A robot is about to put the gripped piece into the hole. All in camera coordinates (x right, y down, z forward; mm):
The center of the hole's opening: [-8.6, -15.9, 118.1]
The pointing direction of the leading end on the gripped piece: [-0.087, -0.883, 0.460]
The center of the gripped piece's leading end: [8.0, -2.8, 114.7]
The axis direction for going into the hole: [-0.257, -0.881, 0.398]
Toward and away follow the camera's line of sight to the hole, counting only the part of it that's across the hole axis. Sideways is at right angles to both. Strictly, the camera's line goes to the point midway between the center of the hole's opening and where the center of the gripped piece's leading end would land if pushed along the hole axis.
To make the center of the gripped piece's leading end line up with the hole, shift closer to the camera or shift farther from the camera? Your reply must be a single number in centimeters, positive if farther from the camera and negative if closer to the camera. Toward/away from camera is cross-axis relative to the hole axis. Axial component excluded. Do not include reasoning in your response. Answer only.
-0.41
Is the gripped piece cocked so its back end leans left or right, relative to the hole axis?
left
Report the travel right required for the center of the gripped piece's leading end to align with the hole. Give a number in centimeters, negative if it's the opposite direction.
-1.22
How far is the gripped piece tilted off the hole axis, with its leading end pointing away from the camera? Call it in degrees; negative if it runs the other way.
5
